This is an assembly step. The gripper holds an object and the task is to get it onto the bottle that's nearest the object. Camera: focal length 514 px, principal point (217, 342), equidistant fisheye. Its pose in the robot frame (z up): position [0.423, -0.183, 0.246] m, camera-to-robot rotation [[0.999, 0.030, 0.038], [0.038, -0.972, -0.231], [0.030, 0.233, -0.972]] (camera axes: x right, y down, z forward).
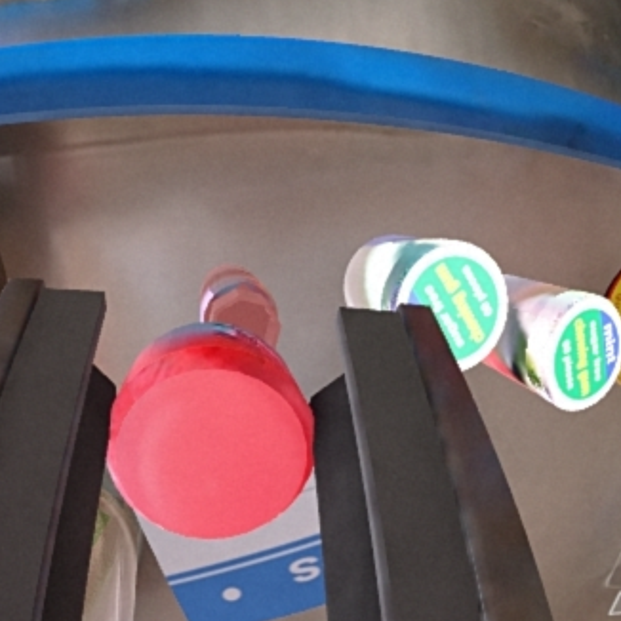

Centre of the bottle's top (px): (245, 331)
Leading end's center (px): (209, 407)
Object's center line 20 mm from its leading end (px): (211, 463)
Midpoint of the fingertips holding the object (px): (217, 358)
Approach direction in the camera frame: [-0.03, -0.23, 0.97]
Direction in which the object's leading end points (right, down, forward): [-0.02, -0.24, 0.97]
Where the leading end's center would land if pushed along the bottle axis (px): (205, 316)
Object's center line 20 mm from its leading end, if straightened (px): (212, 462)
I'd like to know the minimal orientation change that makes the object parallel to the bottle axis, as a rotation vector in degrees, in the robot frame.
[0, 0, 0]
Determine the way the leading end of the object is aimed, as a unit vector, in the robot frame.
[0.01, 0.01, -1.00]
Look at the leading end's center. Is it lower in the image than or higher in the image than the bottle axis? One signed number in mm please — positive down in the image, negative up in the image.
-4.9
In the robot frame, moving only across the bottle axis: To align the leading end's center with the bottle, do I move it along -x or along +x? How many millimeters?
+x, 12.8 mm
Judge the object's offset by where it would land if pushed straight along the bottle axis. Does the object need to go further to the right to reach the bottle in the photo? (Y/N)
Y
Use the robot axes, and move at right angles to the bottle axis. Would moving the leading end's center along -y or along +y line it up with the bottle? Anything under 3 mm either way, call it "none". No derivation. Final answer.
-y
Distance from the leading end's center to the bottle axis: 13.5 mm
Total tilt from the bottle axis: 0 degrees
